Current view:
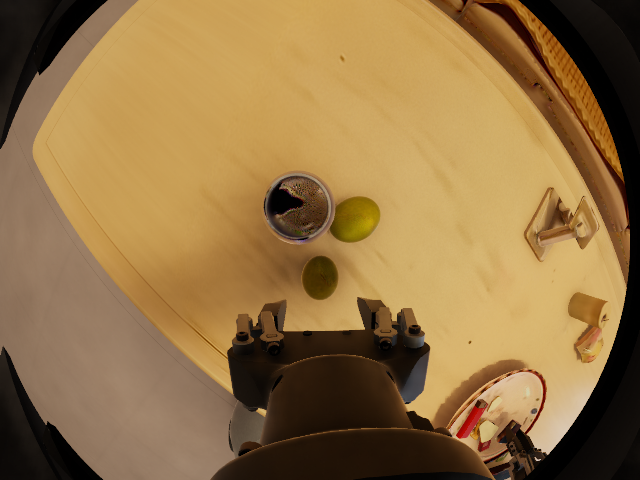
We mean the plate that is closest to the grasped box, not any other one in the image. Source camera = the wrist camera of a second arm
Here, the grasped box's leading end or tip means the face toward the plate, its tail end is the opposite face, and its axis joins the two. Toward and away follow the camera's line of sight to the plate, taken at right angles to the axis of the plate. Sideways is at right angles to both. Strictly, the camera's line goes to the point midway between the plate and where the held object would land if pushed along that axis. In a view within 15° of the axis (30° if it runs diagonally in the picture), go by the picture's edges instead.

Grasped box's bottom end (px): [507, 430]
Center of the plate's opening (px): [498, 425]
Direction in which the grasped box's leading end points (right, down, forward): [-0.02, -0.09, 1.00]
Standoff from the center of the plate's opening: 4.9 mm
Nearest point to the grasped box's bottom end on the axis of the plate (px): [499, 426]
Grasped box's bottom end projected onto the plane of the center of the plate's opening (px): [505, 428]

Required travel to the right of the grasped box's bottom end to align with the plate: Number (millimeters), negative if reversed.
-6.4

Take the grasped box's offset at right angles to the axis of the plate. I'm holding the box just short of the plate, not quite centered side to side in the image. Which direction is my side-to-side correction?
Leftward.

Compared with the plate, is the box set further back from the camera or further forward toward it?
Further back

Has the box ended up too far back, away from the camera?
Yes

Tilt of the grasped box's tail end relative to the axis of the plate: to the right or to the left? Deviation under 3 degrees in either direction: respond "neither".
neither

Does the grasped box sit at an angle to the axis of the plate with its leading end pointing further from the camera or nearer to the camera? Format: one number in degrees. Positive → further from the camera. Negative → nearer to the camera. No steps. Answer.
0
